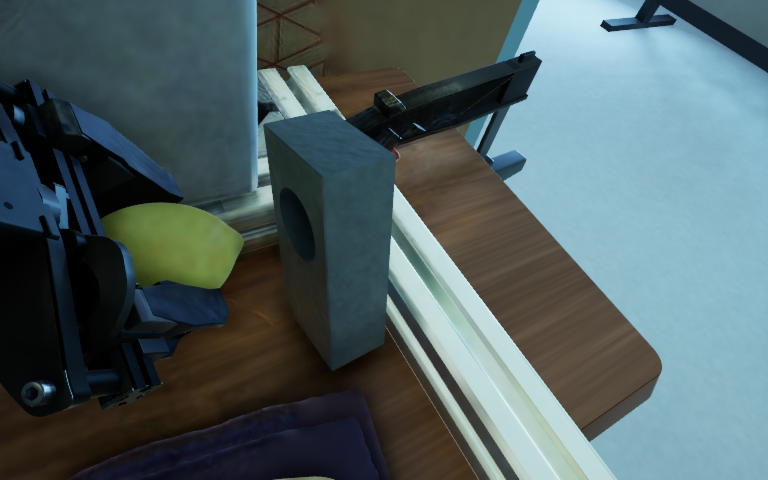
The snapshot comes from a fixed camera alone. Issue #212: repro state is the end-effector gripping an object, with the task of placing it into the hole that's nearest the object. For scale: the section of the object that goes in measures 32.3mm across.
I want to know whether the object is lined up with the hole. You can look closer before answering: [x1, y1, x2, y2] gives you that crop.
[100, 120, 400, 420]
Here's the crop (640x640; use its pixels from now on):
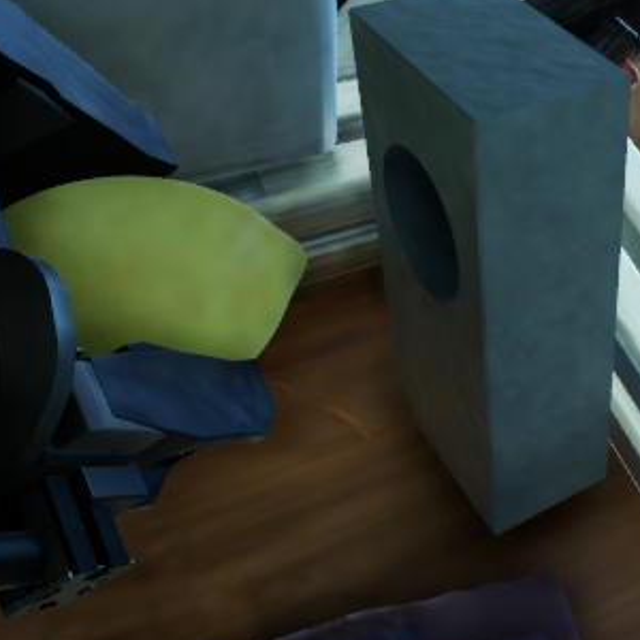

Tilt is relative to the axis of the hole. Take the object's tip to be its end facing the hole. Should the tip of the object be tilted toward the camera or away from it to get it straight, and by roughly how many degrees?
Toward the camera, 11°

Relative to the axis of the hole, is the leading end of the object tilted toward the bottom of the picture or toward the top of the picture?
Down

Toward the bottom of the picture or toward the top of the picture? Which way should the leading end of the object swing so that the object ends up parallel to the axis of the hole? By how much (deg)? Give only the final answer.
Up, 5°
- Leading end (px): [304, 255]
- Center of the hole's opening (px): [420, 225]
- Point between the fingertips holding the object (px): [164, 304]
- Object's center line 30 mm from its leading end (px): [137, 295]
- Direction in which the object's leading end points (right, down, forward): [0.74, -0.23, 0.64]
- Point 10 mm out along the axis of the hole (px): [373, 241]

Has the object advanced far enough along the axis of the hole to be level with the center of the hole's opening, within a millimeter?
No
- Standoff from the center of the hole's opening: 23 mm
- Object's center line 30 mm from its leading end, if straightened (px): [137, 311]
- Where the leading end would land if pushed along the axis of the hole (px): [416, 217]
